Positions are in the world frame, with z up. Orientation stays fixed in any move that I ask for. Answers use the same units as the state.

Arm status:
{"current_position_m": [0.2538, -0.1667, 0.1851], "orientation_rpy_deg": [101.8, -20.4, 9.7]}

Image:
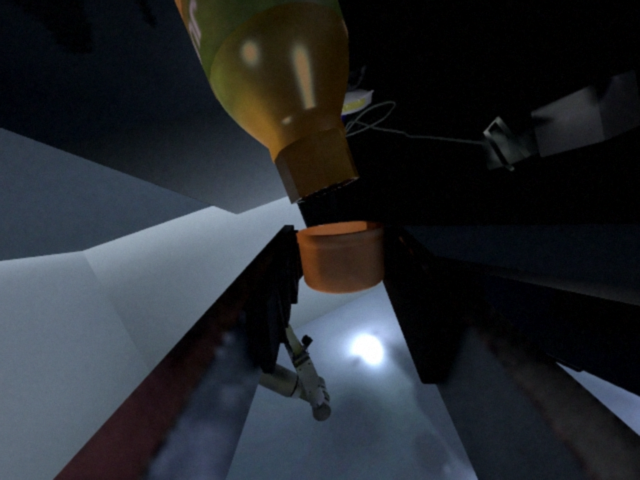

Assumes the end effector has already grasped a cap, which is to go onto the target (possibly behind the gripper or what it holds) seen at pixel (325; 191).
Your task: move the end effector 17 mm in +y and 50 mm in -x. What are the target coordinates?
[0.2038, -0.1497, 0.1851]
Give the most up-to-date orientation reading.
[101.8, -20.4, 9.7]
